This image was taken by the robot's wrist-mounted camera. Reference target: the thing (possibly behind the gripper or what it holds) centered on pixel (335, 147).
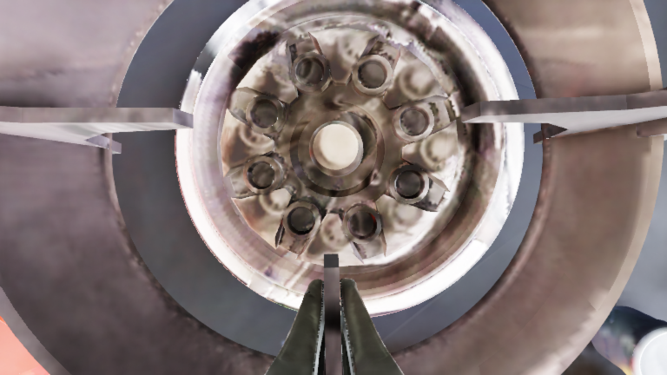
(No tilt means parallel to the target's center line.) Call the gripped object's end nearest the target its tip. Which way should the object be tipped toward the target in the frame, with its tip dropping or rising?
rising
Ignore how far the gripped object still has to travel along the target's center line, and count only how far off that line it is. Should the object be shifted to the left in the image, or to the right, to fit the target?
It should be shifted to the right.
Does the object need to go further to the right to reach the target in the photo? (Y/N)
Y
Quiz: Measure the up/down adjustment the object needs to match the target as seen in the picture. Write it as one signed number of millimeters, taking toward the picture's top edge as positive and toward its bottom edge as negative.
+1 mm
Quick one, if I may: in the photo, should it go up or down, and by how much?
Up, 1 mm
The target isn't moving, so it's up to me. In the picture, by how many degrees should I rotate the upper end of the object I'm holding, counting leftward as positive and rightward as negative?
4°
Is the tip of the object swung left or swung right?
It's swung left.
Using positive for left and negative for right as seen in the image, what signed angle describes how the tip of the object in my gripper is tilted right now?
4°
